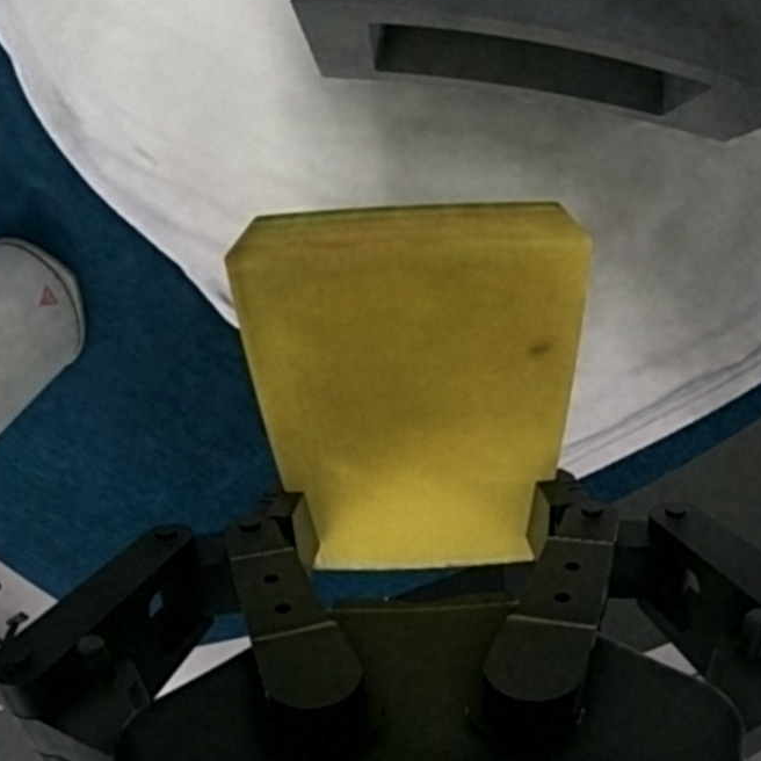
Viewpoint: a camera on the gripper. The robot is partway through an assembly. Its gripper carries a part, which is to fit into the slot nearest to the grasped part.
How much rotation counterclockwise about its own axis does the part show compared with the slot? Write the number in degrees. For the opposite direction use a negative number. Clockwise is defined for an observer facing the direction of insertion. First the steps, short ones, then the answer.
Across its leading end, its midline runs from (238, 233) to (576, 216)
Matched to the slot, that would run from (238, 232) to (576, 217)
So it's rolled about 1° clockwise
So: -1

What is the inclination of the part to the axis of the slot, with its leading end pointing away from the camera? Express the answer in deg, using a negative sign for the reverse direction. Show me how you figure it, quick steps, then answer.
If it were straight, the part would be seen about 84° from end-on
It's seen about 109° from end-on
Its rear end leans 109 - 84 = 25° away from the camera, so its leading end points toward the camera
So: -25

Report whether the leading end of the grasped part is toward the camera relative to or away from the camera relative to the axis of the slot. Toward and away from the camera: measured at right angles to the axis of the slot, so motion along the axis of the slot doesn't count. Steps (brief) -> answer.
Leading end at (406, 221), slot at (539, 69)
Gap along the axis ≈ 36.6 mm
Pushed straight in, it lands at (423, 53)
Its miss has a component of 5.1 px toward the camera
Scale that way ≈ 1.88 px/mm
Offset = 5.1 / 1.88 = 2.7 mm
So: Toward
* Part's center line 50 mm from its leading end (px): (416, 413)
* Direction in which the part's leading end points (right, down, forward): [-0.04, -0.85, -0.53]
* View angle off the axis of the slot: 66°
